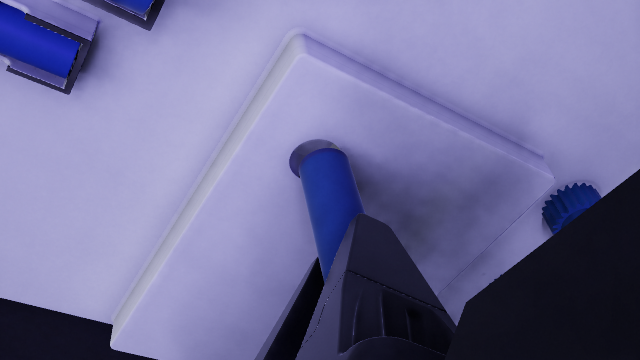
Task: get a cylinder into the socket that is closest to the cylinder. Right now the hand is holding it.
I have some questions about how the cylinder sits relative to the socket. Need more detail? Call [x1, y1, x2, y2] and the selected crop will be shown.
[230, 120, 400, 290]
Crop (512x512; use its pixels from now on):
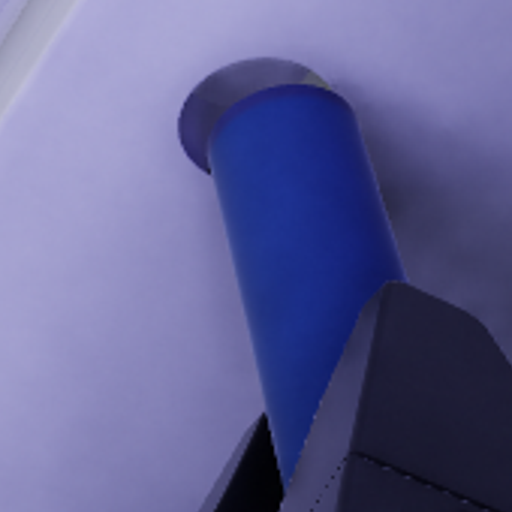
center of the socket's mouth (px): [258, 124]
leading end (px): [282, 137]
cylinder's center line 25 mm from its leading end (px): [331, 321]
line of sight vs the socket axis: 39°
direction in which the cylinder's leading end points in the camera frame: [-0.18, -0.71, 0.68]
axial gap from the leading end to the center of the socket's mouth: 2.6 mm
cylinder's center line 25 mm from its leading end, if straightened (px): [315, 304]
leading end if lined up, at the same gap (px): [261, 139]
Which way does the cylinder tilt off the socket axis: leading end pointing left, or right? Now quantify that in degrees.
left, 3°
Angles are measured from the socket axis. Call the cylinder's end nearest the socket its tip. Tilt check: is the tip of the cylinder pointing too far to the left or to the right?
left
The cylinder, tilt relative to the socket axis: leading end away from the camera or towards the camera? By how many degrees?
towards, 6°
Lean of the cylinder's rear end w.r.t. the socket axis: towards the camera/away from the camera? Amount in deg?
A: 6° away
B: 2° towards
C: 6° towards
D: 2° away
A
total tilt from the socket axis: 7°
